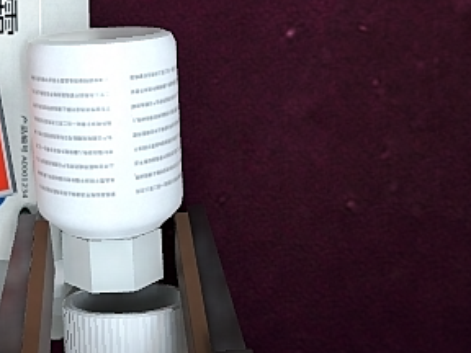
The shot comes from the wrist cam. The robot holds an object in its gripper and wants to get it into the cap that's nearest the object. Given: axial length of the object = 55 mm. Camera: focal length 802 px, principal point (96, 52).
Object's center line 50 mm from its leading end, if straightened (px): (101, 56)
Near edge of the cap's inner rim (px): (127, 313)
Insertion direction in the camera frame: [0.06, 1.00, -0.05]
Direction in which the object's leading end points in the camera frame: [0.06, 0.99, 0.11]
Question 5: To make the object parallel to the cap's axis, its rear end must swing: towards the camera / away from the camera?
Away
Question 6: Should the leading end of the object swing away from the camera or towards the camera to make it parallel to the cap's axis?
Towards
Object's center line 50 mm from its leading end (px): (101, 57)
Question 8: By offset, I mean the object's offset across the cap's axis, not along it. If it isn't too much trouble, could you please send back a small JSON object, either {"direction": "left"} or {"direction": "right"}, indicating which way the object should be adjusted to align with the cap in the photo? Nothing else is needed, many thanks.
{"direction": "right"}
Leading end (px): (114, 272)
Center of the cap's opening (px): (126, 297)
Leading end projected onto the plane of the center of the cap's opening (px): (115, 295)
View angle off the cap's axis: 76 degrees
